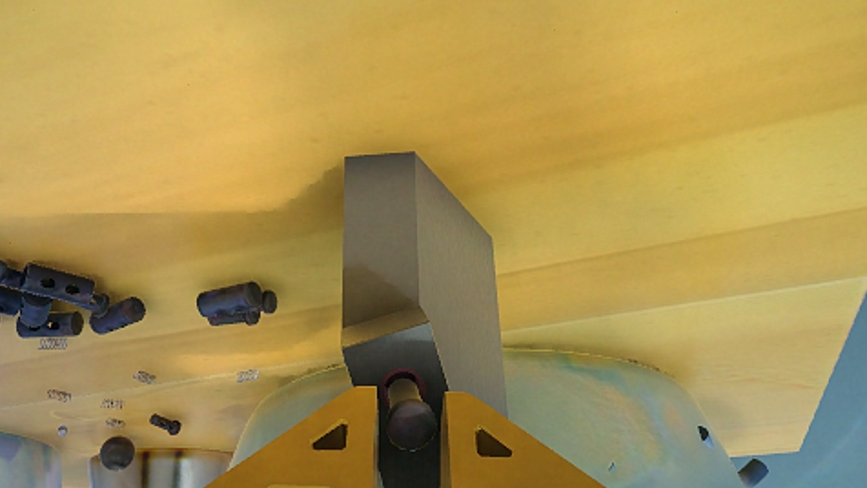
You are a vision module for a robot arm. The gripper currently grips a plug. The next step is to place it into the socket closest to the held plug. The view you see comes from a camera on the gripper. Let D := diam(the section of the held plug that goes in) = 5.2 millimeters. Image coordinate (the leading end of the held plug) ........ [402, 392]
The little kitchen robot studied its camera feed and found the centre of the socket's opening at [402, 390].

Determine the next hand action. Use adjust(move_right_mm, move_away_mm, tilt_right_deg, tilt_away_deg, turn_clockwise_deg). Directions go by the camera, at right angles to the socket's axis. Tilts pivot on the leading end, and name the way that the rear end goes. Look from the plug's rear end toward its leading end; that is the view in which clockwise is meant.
adjust(0.1, 0.2, 0, -1, 0)
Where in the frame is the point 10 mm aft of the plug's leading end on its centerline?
[407, 411]
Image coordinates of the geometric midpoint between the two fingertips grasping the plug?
[409, 408]
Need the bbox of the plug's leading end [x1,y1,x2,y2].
[387, 377, 417, 407]
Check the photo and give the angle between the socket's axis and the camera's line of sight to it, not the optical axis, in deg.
16.0
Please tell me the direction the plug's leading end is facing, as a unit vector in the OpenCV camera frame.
[-0.06, -0.09, 0.99]
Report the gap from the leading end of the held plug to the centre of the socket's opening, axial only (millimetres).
2
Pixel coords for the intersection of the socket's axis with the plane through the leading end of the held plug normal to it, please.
[403, 393]
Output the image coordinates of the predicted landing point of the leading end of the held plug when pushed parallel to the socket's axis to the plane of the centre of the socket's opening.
[401, 389]
